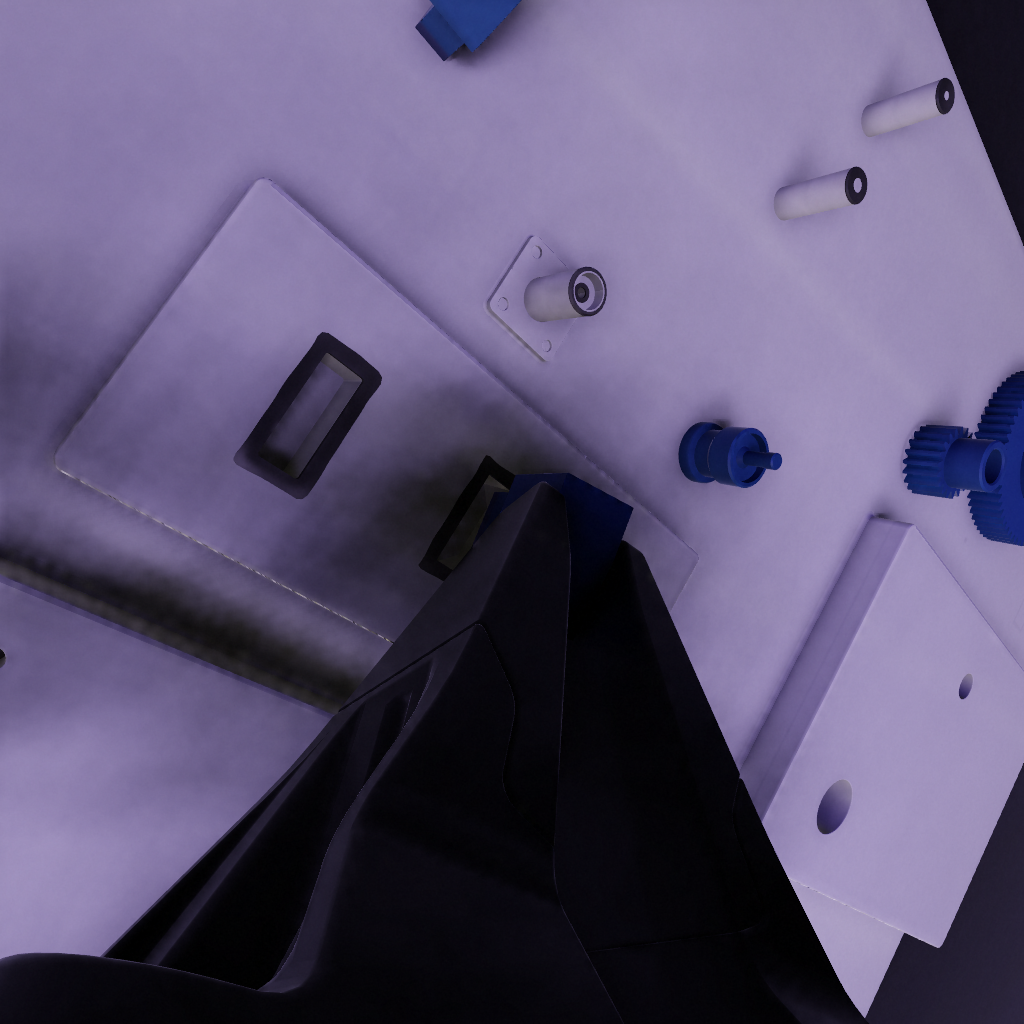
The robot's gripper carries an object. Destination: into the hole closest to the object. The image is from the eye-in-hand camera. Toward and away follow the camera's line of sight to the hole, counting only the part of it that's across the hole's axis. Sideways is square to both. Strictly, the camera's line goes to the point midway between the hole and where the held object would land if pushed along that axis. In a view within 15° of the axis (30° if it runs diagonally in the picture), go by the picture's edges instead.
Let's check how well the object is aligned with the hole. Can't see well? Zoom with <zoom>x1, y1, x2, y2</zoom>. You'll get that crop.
<zoom>390, 380, 670, 660</zoom>
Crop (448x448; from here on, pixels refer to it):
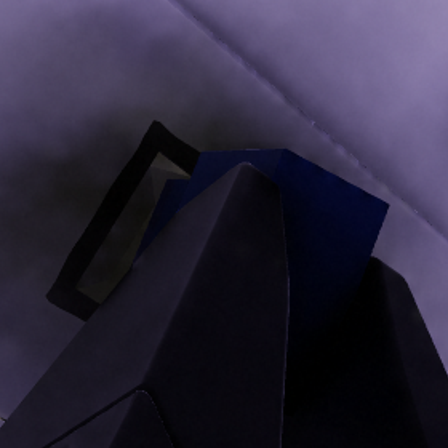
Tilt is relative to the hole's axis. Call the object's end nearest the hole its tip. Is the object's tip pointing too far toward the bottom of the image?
Yes
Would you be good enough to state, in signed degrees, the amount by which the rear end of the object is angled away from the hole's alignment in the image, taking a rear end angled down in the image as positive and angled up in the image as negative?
-5°
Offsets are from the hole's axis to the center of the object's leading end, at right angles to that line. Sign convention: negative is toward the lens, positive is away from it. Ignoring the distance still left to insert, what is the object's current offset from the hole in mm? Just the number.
-1
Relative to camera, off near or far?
Near
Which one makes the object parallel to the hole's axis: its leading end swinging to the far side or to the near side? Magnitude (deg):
Near side, 8°
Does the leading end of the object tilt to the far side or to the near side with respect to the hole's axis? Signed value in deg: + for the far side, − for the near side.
8
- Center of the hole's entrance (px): [148, 238]
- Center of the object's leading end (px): [168, 262]
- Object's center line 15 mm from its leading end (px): [232, 275]
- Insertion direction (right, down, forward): [-0.52, -0.17, 0.84]
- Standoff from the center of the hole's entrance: 8 mm
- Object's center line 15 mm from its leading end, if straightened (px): [245, 295]
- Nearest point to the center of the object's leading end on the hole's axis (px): [184, 252]
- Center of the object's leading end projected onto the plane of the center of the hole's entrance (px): [133, 247]
